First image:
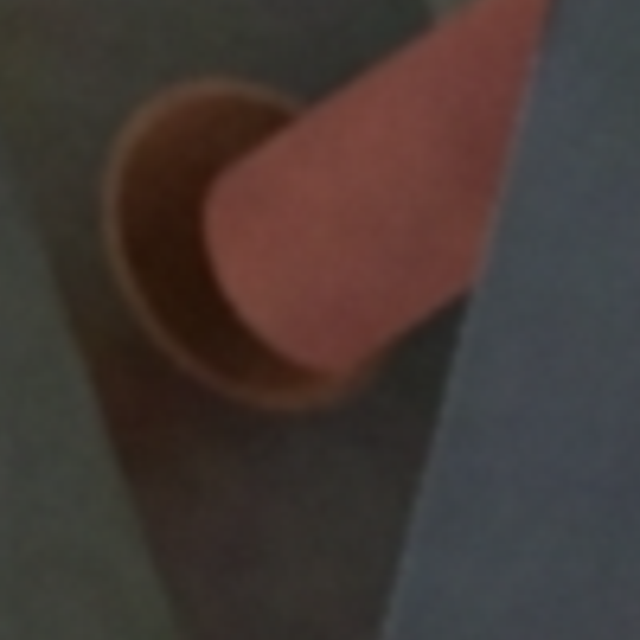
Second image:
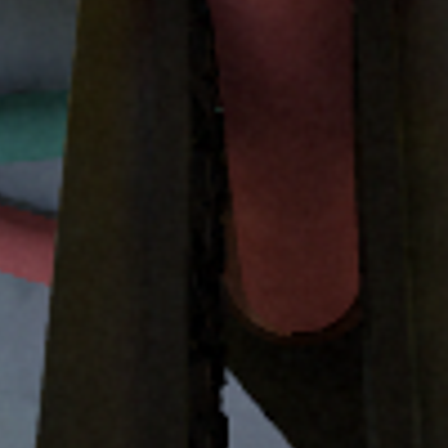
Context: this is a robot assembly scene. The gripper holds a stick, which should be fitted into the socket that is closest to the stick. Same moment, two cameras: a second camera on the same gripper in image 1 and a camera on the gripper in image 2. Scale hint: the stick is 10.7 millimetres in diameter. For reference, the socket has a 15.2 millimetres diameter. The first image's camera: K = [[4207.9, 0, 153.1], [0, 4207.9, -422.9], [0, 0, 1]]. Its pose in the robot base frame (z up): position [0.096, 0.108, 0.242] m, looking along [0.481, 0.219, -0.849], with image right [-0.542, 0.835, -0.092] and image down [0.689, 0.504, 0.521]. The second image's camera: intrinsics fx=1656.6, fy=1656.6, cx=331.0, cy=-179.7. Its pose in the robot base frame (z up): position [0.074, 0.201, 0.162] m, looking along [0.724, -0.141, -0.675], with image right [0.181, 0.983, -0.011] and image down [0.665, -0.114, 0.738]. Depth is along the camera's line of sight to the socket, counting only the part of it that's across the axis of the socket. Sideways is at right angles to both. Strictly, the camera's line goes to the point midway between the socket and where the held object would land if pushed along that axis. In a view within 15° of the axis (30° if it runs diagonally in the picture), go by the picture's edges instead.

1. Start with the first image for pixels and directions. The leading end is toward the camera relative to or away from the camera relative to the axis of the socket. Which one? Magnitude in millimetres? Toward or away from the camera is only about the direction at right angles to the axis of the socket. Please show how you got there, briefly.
The first image: leading end at (284, 269), socket at (257, 241)
The second image: leading end at (301, 275), socket at (300, 251)
Let g be the gap along the axis, d the offset away from the first image's camera, and s the offset downward in the first image
s ≈ 1.8 mm
In the first image it looks 0.3 mm out along the axis: 0.63 g + 0.78 d - 0.01 s = 0.3
In the second image it looks 1.5 mm across the axis (down is positive): -0.97 d - 0.24 s = 1.5
Solving: g = 3.0 mm, d = -2.0 mm
Final answer: Toward, 2.0 mm

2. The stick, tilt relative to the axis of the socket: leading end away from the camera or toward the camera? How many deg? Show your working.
If it were straight, the stick would be seen about 39° from end-on
It's seen about 55° from end-on
Its back end leans 55 - 39 = 16° away from the camera, so its leading end points toward the camera
Final answer: Toward, 16 degrees

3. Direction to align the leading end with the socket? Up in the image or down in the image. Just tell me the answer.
Up
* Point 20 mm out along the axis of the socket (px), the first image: (484, 70)
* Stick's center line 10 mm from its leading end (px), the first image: (433, 169)
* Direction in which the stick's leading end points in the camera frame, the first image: [-0.66, 0.54, 0.52]
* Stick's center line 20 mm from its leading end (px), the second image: (294, 181)
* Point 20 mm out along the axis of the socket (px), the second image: (254, 209)
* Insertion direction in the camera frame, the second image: [0.18, 0.41, 0.90]
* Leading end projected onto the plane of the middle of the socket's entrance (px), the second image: (307, 280)
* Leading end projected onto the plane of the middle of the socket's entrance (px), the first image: (253, 292)

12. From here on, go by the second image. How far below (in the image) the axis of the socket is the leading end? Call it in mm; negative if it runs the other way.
+2.6

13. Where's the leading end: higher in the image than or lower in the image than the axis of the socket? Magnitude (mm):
Lower, 2.6 mm

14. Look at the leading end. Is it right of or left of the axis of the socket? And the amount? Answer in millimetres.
Right, 0.7 mm

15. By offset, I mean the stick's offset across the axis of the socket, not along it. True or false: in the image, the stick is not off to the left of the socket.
True
